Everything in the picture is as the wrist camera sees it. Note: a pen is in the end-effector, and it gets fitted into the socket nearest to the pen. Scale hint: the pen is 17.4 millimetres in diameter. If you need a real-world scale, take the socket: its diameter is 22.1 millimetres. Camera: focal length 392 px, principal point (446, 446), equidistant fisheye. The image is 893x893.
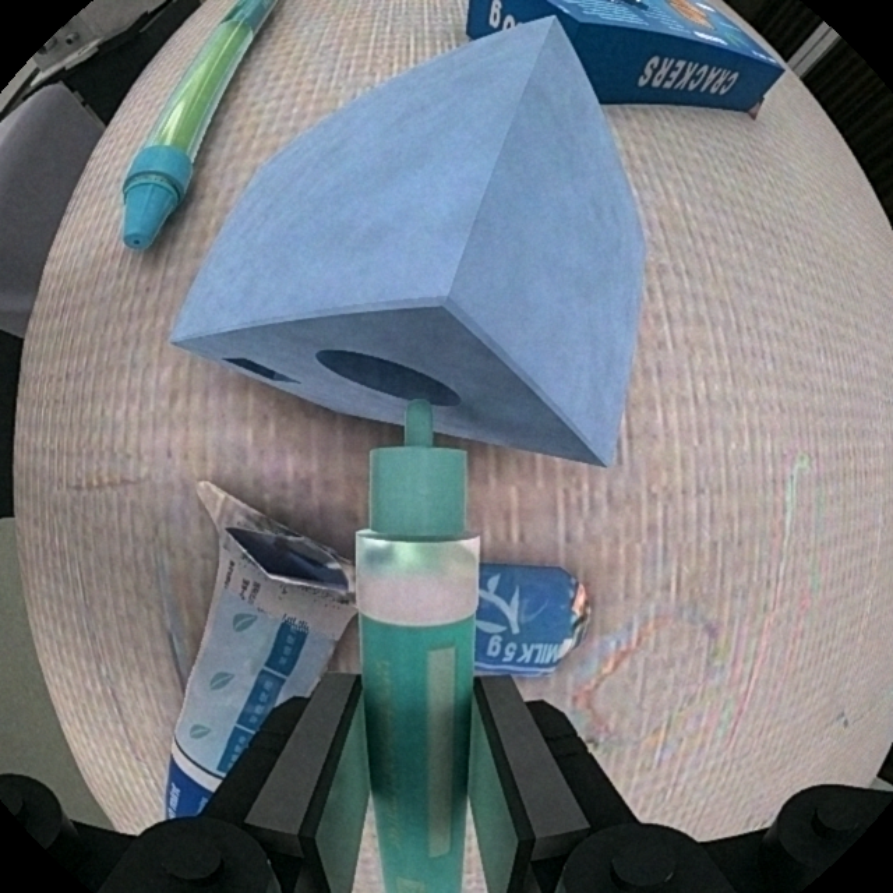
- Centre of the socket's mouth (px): (387, 380)
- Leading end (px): (419, 398)
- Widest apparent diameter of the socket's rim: 153 px
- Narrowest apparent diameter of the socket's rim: 32 px
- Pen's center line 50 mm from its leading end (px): (418, 719)
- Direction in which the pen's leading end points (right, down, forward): [0.01, -0.99, 0.10]
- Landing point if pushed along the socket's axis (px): (422, 391)

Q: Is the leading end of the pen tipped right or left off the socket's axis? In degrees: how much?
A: Left, 16°

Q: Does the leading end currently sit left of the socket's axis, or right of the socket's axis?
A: Right

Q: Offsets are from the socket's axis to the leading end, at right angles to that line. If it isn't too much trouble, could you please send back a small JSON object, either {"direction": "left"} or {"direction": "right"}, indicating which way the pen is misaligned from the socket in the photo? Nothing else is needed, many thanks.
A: {"direction": "right"}

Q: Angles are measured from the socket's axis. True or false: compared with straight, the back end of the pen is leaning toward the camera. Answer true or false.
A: true

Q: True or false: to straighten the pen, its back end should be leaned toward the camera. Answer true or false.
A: false
